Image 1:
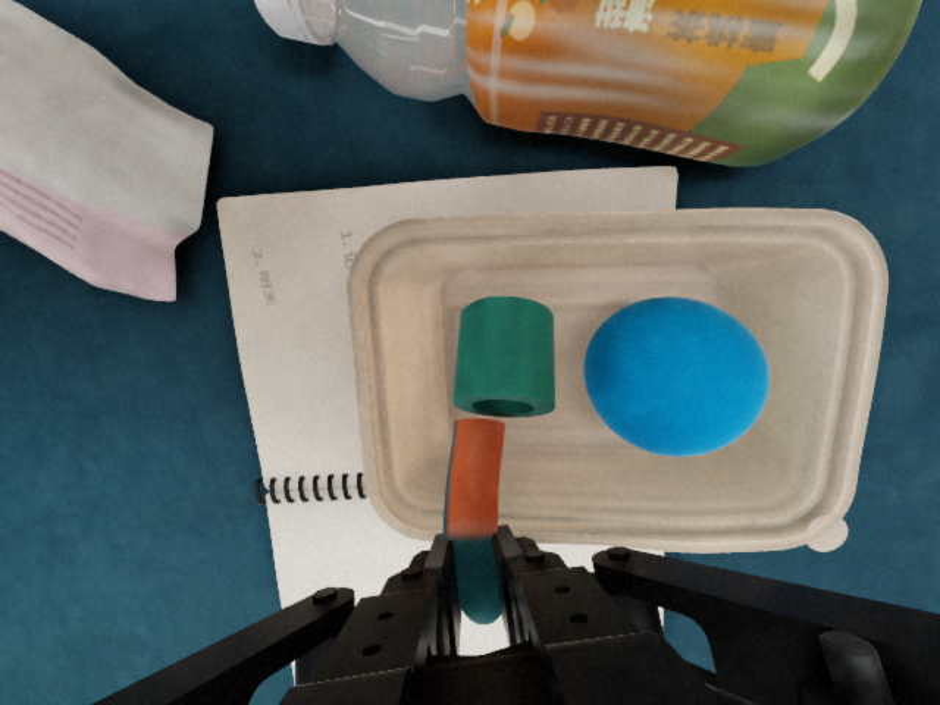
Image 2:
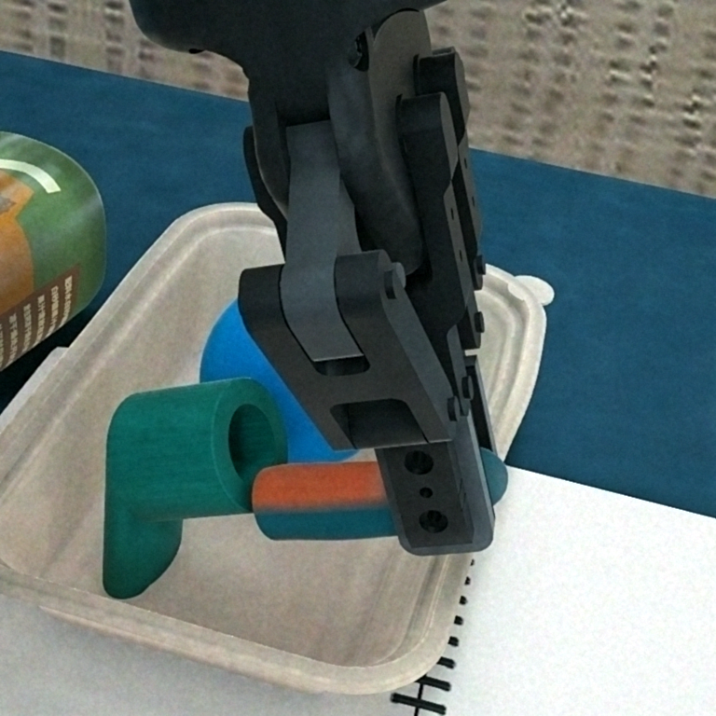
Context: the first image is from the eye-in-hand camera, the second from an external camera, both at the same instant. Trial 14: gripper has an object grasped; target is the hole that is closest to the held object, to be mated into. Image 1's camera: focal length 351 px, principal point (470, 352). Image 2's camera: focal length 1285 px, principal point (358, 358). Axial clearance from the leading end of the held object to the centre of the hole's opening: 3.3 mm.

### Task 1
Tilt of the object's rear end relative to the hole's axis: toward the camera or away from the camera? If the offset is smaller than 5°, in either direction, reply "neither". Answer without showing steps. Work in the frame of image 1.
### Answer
neither
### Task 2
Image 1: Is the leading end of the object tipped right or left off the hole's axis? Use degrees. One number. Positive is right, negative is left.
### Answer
-1
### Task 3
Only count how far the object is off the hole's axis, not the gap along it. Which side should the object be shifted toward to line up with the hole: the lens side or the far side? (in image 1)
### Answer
the lens side
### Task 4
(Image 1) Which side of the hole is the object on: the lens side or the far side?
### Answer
the far side
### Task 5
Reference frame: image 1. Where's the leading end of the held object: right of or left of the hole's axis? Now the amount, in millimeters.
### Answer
left, 7.9 mm
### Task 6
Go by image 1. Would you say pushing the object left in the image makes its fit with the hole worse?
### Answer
Yes
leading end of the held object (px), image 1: (479, 422)
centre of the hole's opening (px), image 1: (503, 407)
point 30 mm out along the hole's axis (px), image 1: (499, 503)
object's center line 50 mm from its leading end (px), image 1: (472, 579)
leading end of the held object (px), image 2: (271, 502)
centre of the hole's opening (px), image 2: (252, 444)
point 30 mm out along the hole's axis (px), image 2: (356, 432)
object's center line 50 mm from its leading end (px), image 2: (455, 488)
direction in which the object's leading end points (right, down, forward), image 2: [-0.89, 0.12, 0.45]
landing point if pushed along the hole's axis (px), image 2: (260, 503)
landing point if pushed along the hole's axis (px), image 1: (480, 413)
